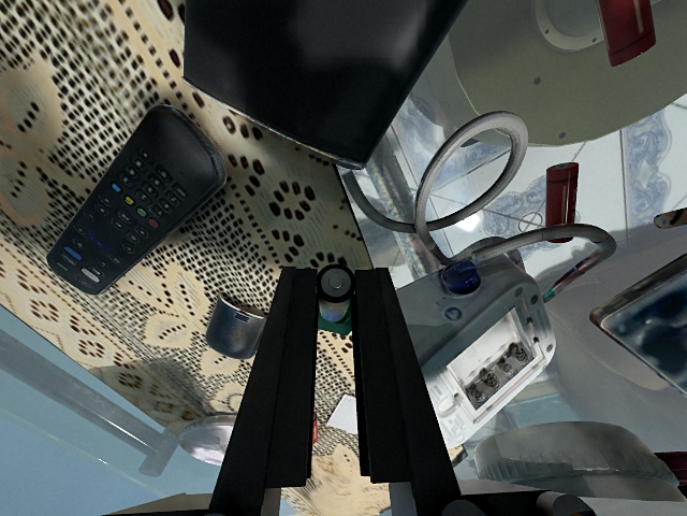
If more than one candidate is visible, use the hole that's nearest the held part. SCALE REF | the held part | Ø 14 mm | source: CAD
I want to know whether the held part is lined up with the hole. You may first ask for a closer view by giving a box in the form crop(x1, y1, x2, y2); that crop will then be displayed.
crop(280, 240, 390, 350)
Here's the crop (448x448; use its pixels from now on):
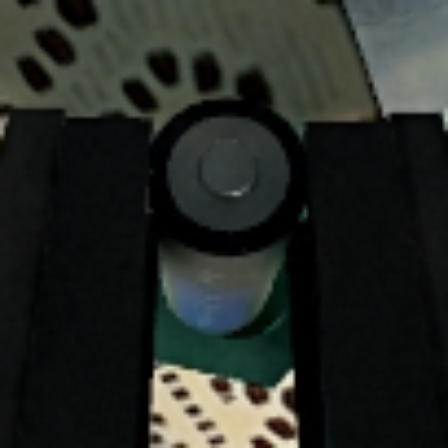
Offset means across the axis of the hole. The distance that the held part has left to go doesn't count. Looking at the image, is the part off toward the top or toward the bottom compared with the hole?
It's off toward the bottom of the image.
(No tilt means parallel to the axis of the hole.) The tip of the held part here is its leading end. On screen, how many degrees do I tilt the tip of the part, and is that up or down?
6.0°, up
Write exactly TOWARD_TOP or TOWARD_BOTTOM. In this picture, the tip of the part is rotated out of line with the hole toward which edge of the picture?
TOWARD_BOTTOM
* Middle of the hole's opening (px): [237, 267]
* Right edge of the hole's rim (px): [306, 268]
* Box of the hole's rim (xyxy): [169, 200, 305, 338]
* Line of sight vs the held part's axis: 10.6°
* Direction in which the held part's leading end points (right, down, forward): [-0.06, 0.40, 0.91]
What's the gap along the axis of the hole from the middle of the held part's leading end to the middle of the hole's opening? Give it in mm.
Unclear from nearly end-on: about 0 to 6 mm. A side view would settle it.
